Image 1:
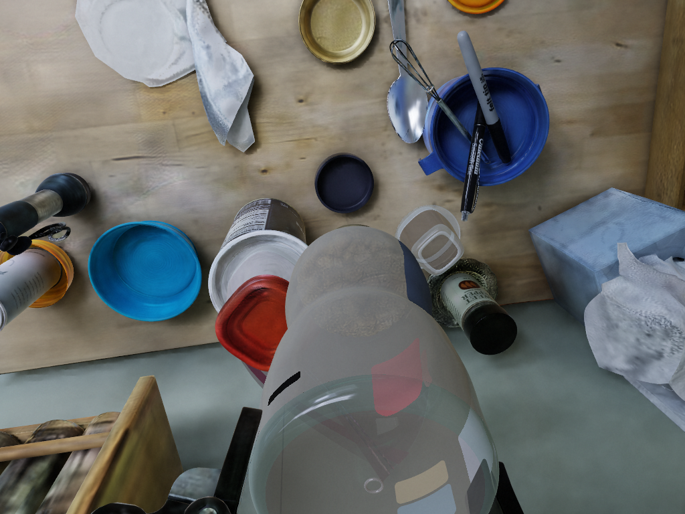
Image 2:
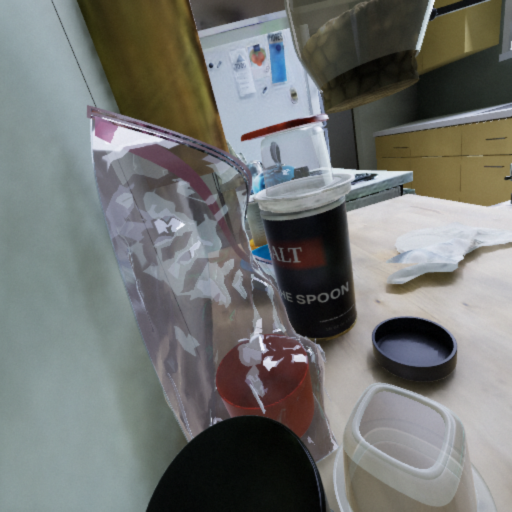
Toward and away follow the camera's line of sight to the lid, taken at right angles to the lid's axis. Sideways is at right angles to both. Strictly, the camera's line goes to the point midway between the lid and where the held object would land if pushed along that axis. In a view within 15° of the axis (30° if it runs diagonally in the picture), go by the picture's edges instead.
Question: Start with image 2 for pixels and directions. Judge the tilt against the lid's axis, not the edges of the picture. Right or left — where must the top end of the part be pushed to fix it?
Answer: It must be pushed to the right.

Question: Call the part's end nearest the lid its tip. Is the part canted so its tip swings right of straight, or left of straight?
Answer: Right

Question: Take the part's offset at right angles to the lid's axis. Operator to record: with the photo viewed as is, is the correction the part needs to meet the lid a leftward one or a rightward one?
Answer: Rightward

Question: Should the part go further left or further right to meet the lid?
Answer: right

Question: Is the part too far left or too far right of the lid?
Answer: left

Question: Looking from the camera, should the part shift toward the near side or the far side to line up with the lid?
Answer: Near side

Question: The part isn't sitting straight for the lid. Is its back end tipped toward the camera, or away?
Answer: Away
